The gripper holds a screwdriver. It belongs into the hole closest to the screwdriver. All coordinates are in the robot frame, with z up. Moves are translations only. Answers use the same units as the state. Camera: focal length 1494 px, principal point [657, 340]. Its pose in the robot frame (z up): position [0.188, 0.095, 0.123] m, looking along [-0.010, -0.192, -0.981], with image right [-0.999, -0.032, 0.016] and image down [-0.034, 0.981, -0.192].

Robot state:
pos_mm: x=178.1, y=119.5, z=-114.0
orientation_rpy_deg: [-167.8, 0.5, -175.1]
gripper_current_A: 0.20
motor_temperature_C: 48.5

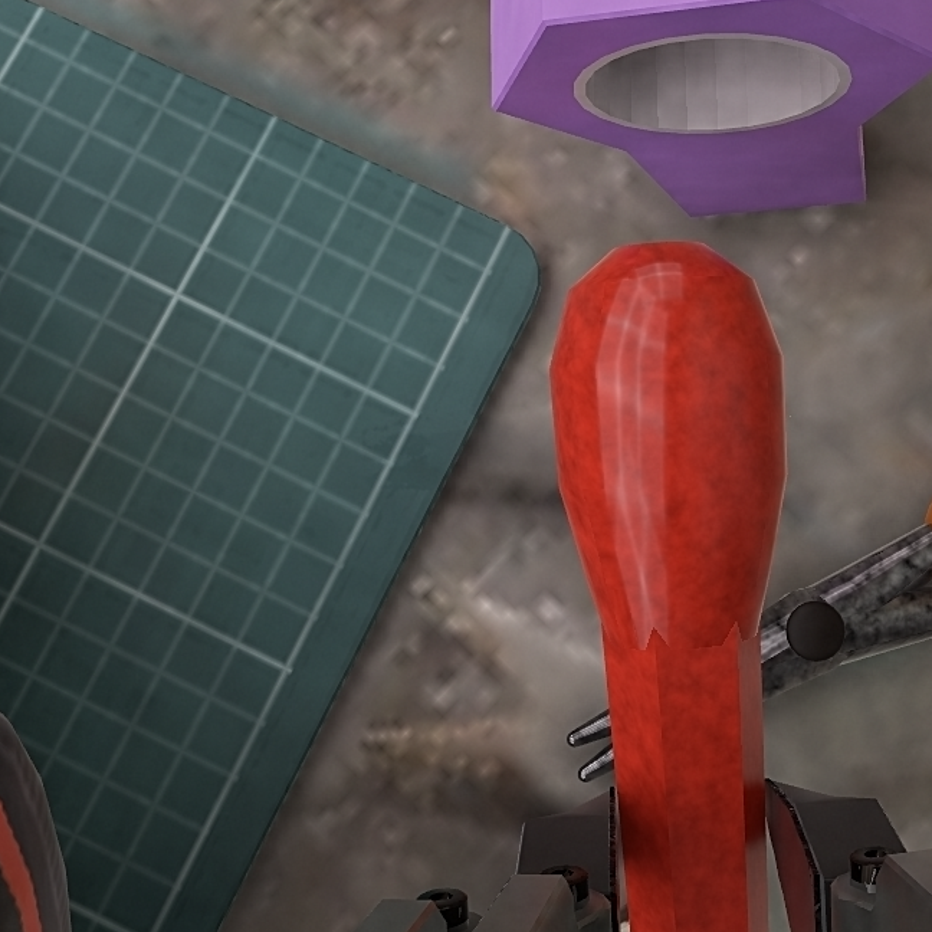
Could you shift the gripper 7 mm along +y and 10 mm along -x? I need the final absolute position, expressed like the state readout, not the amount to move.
x=168.1, y=126.5, z=-114.0
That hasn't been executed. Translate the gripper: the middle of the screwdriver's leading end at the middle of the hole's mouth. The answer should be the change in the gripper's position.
x=-7.5, y=-26.2, z=-1.9
